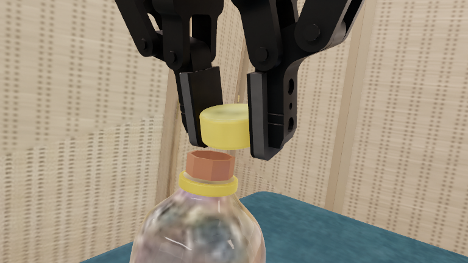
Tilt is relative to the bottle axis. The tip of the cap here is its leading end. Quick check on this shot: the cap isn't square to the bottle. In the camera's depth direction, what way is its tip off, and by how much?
Away from the camera, 13°
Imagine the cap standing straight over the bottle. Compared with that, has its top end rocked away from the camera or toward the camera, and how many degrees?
Toward the camera, 13 degrees.
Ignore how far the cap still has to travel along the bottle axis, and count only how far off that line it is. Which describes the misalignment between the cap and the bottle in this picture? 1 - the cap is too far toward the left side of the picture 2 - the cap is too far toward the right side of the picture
2
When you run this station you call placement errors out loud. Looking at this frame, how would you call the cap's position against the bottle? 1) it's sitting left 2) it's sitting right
2
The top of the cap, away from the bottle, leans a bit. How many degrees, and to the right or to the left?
10° to the left
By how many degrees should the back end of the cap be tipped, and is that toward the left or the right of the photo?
10°, toward the right.
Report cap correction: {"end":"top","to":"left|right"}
{"end":"top","to":"right"}
